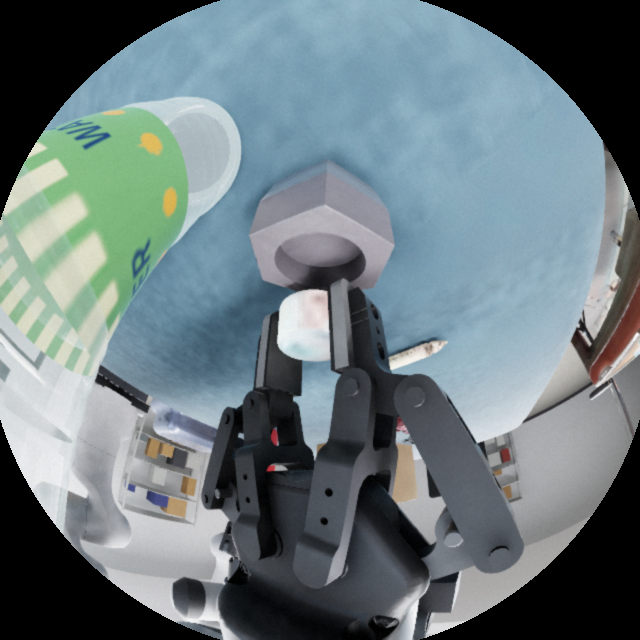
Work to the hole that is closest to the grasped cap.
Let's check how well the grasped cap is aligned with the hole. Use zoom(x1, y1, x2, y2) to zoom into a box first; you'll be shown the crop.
zoom(240, 190, 420, 370)
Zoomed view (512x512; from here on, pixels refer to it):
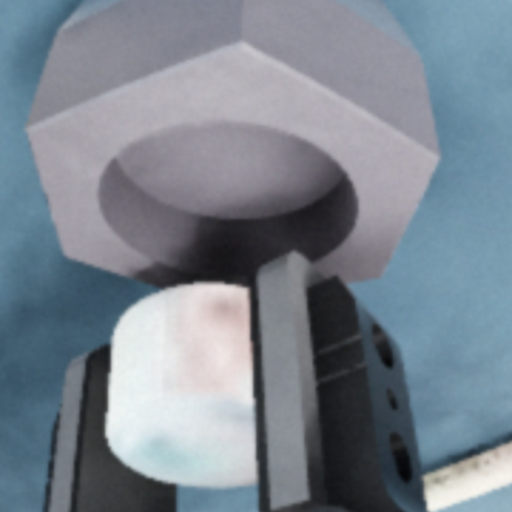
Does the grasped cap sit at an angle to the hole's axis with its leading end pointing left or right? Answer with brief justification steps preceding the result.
Leading end at x=211, y=341
10 mm back along its center line: x=210, y=395
If it were straight, that would be at x=208, y=399
The difference has a component of 2.2 px right
At about 6.42 px/mm, that's 2.2 / 6.42 = 0.3 mm
Its tail end leans asin(0.3 / 10) = 2° that way, so its leading end points left
So: left
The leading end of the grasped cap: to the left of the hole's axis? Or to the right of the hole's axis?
left
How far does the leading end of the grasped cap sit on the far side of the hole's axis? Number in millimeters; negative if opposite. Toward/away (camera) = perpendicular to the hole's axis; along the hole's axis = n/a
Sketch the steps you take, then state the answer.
Leading end at x=211, y=341, hole at x=227, y=211
Gap along the axis ≈ 8.9 mm
Pushed straight in, it lands at x=215, y=293
Its miss has a component of 82.6 px to the far side
Scale that way ≈ 3.46 px/mm
Offset = 82.6 / 3.46 = 23.9 mm
So: +23.9
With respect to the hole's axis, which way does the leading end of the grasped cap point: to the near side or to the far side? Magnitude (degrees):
10° to the far side
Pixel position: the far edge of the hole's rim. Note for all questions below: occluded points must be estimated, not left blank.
x=222, y=276
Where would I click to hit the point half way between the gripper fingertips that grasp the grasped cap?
x=209, y=366
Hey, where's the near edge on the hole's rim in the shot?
x=234, y=120
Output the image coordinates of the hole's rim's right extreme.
x=357, y=222
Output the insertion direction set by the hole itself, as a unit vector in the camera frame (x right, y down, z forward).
[0.05, -0.92, 0.38]
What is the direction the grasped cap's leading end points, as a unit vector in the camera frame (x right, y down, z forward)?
[0.01, -0.84, 0.54]
